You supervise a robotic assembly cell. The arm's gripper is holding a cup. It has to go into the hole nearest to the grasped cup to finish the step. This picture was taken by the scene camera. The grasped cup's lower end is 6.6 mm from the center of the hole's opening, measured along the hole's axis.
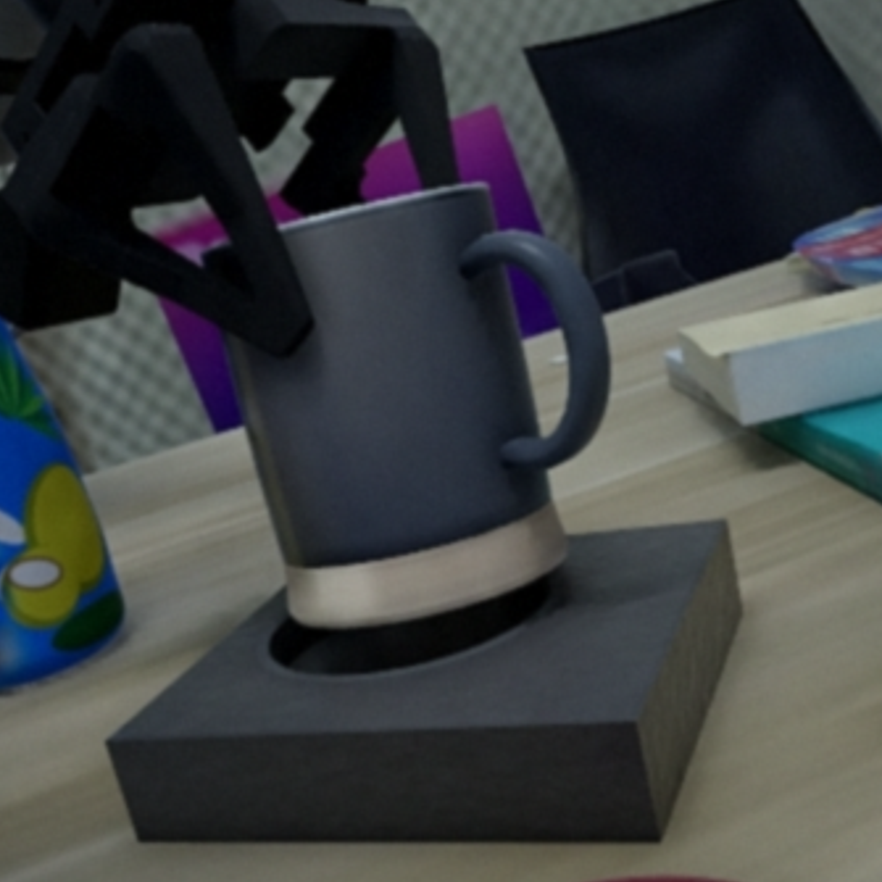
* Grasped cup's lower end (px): (430, 584)
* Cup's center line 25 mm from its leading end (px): (409, 501)
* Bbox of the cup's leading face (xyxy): [295, 543, 567, 631]
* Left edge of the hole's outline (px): (267, 647)
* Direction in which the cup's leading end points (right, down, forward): [0.24, 0.95, 0.18]
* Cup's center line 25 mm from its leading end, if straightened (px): (410, 503)
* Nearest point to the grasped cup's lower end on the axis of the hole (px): (403, 591)
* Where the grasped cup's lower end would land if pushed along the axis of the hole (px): (435, 605)

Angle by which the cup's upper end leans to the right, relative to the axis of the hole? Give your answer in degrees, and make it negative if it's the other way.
-0.2

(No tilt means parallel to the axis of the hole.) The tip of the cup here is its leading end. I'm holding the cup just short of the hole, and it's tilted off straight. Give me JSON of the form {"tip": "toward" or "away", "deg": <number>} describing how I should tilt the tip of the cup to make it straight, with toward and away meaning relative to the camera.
{"tip": "away", "deg": 6.4}

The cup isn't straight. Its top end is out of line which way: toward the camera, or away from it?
away

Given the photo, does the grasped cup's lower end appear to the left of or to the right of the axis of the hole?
Right

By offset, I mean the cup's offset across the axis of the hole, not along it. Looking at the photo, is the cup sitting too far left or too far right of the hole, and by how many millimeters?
Too far right, 8.0 mm
